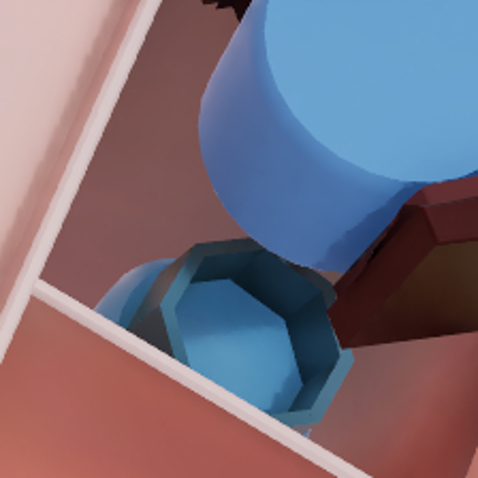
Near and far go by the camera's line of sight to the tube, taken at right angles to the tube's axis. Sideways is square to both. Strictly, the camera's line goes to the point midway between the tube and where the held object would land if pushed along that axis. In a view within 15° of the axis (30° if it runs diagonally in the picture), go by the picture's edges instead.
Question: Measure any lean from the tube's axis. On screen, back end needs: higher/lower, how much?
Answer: Lower, 8°
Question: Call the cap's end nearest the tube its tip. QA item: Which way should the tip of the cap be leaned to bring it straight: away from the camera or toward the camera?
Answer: The tip should be leaned 2° toward the camera.
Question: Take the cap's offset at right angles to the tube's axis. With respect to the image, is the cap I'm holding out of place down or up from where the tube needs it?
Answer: up
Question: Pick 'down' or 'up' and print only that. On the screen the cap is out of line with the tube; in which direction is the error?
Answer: up
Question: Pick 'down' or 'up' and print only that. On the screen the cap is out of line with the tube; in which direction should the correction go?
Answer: down
